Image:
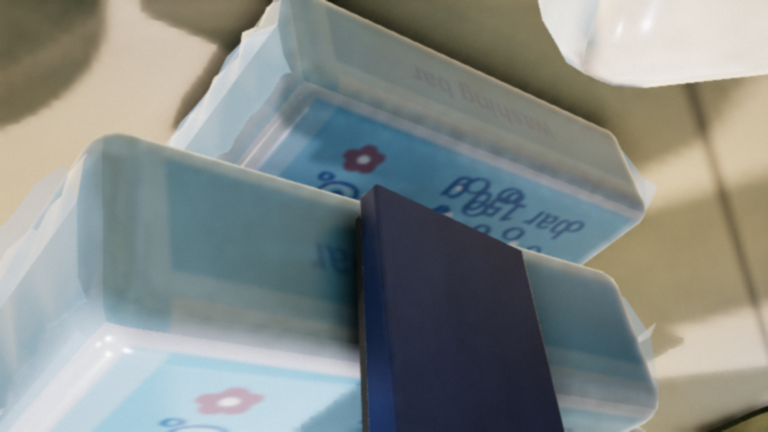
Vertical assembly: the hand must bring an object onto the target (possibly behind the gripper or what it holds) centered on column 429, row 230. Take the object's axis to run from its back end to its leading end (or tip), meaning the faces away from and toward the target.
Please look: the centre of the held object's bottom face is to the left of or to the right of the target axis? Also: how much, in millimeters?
Left, 22 mm

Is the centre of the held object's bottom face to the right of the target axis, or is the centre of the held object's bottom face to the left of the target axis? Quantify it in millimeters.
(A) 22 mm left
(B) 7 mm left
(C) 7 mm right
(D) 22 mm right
A

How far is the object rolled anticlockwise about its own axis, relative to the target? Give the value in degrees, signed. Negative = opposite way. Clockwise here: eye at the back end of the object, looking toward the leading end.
-1

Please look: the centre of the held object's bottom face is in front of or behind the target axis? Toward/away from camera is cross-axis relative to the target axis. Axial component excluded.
In front

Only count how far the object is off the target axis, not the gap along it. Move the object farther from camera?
Yes

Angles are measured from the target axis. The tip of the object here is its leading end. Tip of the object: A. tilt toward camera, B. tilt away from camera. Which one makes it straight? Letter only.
B

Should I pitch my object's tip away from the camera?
Yes.
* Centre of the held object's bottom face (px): (320, 287)
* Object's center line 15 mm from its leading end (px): (333, 370)
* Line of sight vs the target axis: 55°
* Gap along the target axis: 29 mm
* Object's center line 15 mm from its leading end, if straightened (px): (332, 368)
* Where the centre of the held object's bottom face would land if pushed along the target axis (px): (299, 154)
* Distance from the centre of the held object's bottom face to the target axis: 40 mm
